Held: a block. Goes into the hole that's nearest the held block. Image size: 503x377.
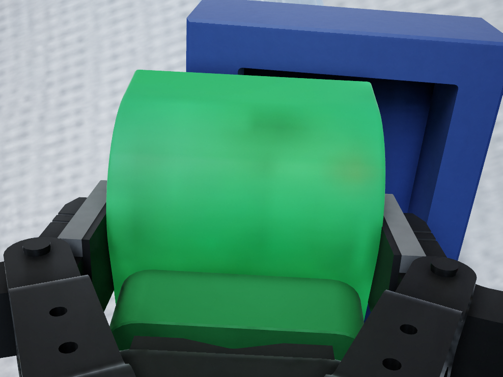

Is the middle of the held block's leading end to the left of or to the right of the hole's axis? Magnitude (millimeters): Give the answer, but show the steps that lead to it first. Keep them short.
Leading end at x=248, y=174, hole at x=334, y=174
Gap along the axis ≈ 14.7 mm
Pushed straight in, it lands at x=252, y=153
Its miss has a component of 82.3 px to the left
Scale that way ≈ 3.19 px/mm
Offset = 82.3 / 3.19 = 25.8 mm
=> left, 25.8 mm
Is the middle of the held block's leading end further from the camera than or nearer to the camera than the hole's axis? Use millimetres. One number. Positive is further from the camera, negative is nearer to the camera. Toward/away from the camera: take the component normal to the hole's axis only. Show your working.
Leading end at x=248, y=174, hole at x=334, y=174
Gap along the axis ≈ 14.7 mm
Pushed straight in, it lands at x=252, y=153
Its miss has a component of 19.2 px nearer to the camera
Scale that way ≈ 2.89 px/mm
Offset = 19.2 / 2.89 = 6.6 mm
=> -6.6
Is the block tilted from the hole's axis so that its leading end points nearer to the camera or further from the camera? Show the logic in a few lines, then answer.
If it were straight, the block would be seen about 26° from end-on
It's seen about 34° from end-on
Its back end leans 34 - 26 = 8° further from the camera, so its leading end points nearer to the camera
=> nearer
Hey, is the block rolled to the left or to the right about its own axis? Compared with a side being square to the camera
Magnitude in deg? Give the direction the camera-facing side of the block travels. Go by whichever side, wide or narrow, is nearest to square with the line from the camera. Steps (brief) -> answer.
Across its leading end, its midline runs from x=142, y=168 to x=355, y=180
Square to the camera, that would run from x=141, y=167 to x=354, y=181
So it's rolled about 1° to the left
=> left, 1°
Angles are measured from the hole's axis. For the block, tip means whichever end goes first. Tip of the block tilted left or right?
Left
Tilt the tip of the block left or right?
Right
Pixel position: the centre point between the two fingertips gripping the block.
x=245, y=222
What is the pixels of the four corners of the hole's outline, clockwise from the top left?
x=238, y=67, x=459, y=84, x=416, y=267, x=228, y=250
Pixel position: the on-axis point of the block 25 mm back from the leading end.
x=244, y=228
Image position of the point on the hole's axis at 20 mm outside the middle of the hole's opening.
x=337, y=205
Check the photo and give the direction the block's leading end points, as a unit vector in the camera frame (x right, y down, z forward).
[0.03, -0.57, 0.82]
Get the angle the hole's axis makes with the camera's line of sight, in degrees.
26°
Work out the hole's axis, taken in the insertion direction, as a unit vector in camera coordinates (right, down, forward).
[0.07, -0.46, 0.89]
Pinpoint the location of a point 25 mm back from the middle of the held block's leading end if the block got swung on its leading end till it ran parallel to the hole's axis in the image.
x=240, y=217
